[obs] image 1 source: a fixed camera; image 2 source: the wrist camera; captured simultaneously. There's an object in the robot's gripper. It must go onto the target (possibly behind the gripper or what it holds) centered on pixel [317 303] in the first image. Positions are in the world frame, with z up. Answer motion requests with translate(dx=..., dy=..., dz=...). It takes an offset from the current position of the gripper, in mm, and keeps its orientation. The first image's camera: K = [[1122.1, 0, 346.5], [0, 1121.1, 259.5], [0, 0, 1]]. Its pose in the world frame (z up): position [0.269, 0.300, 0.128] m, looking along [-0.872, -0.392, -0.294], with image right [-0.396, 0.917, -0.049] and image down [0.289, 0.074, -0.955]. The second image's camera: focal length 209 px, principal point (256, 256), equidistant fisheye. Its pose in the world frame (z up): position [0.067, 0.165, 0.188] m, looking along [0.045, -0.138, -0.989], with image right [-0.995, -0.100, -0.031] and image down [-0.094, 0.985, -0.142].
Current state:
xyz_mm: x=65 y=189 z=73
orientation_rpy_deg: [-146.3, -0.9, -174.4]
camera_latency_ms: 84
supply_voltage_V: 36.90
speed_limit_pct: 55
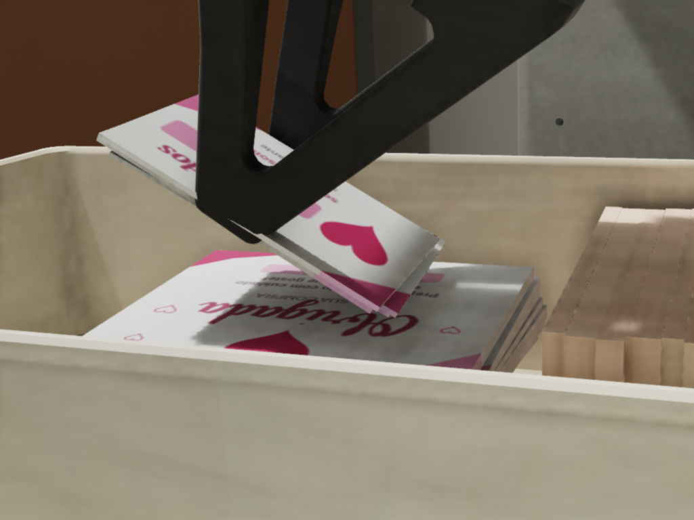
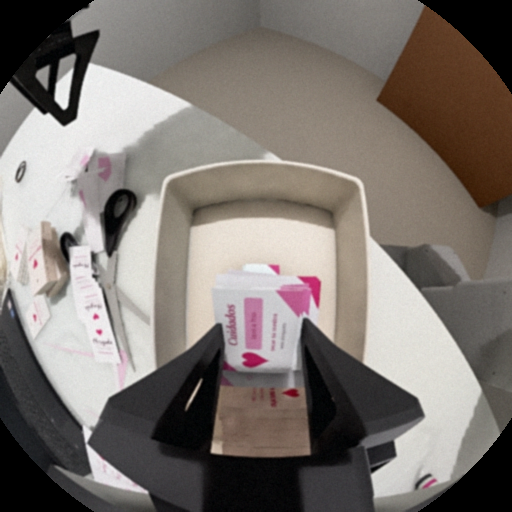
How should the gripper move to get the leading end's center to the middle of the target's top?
translate(dx=0, dy=6, dz=-22)
